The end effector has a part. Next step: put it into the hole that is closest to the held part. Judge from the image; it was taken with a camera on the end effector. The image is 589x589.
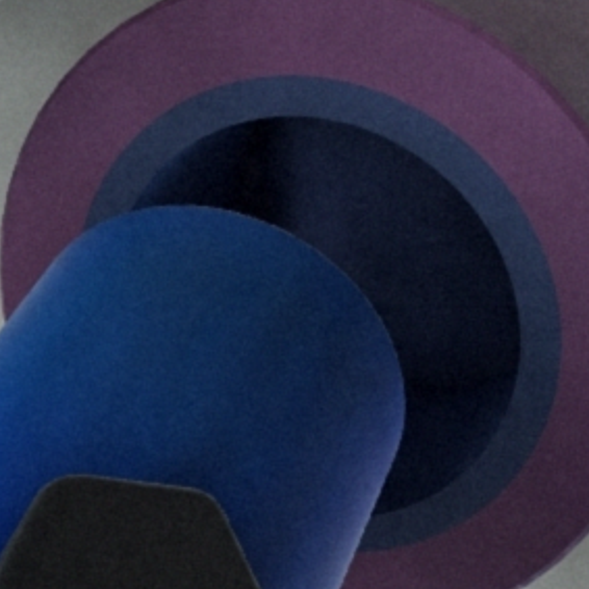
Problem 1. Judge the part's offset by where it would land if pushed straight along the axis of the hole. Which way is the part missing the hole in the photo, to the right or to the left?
It's missing it to the left.

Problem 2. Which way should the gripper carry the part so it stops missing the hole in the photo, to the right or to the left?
It should carry it to the right.

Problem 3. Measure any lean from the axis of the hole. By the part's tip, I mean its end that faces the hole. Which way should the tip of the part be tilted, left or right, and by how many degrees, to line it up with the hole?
Right, 3 degrees

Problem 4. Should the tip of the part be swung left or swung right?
It should be swung right.

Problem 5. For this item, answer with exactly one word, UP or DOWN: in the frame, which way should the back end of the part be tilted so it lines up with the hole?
UP

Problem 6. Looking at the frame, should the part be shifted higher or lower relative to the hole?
Lower
